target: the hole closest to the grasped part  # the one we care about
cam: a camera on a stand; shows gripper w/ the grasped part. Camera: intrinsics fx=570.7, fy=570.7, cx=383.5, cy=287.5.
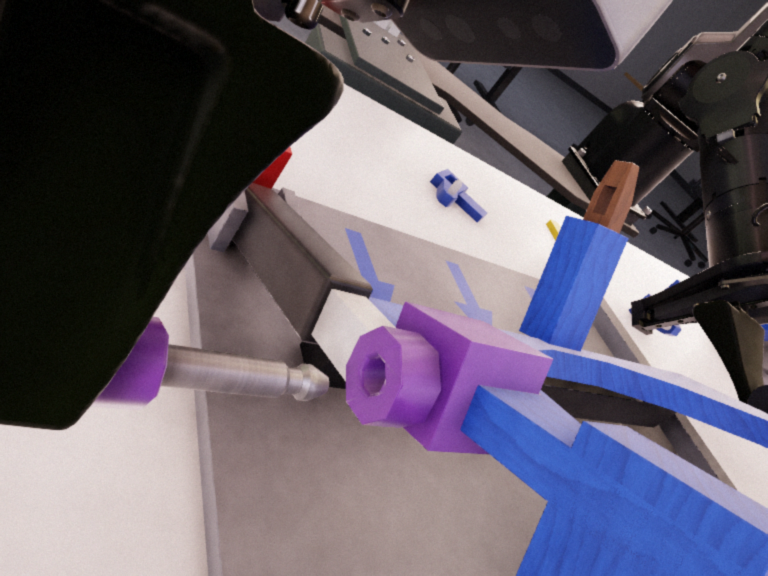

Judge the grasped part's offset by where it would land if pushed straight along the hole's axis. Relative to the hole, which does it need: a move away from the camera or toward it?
toward
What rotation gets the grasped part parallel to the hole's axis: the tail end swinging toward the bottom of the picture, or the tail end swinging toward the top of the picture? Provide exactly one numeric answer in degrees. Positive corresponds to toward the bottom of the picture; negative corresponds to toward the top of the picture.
1
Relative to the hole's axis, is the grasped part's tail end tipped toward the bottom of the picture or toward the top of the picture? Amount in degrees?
up, 1°
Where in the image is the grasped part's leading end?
x=325, y=384
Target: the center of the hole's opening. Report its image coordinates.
x=372, y=374
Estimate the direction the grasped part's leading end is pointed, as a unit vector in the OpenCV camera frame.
[0.79, 0.20, 0.58]
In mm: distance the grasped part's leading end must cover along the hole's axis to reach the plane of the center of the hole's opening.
11.8 mm
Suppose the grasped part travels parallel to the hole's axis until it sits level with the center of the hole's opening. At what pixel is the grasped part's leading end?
x=367, y=388
